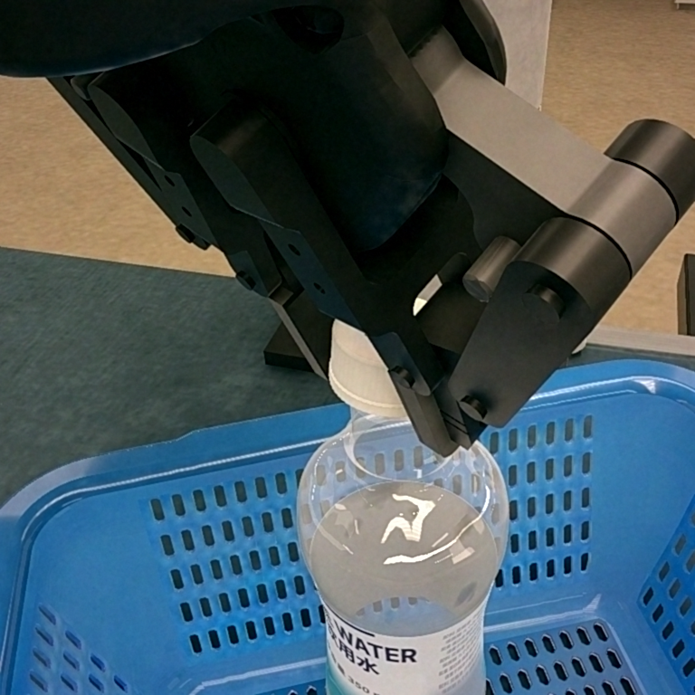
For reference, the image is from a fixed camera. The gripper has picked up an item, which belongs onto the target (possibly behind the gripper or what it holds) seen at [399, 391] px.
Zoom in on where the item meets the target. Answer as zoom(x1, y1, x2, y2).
zoom(270, 290, 490, 510)
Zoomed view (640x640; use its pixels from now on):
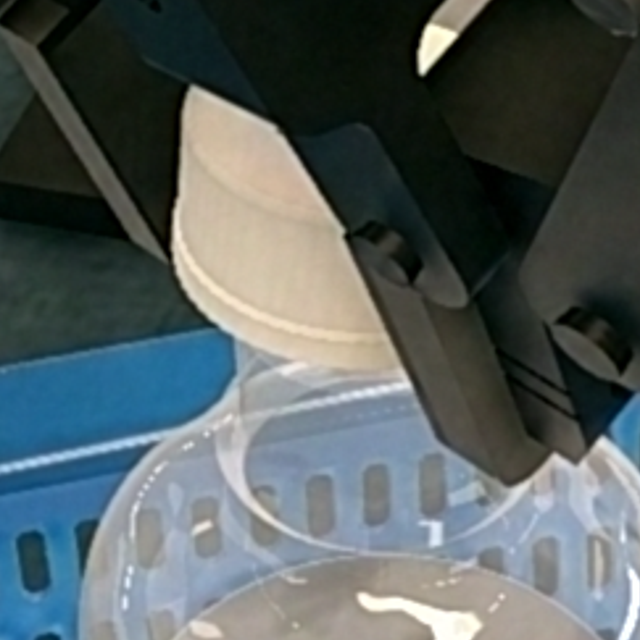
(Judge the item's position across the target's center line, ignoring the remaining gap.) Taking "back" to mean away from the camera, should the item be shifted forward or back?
back
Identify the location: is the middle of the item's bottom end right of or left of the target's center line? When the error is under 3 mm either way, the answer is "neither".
neither
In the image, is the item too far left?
Yes
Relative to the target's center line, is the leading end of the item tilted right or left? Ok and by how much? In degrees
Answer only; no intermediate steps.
Left, 4 degrees
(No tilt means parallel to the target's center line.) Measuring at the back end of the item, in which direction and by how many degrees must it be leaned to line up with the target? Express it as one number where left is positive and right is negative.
+4°
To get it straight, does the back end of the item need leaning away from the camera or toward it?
Toward the camera
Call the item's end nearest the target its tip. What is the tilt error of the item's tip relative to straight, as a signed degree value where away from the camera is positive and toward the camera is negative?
-2°
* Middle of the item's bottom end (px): (354, 250)
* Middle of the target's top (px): (376, 295)
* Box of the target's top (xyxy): [233, 203, 521, 397]
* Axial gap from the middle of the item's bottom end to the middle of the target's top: 7 mm
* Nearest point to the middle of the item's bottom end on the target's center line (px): (375, 235)
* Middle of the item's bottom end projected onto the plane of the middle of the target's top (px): (356, 310)
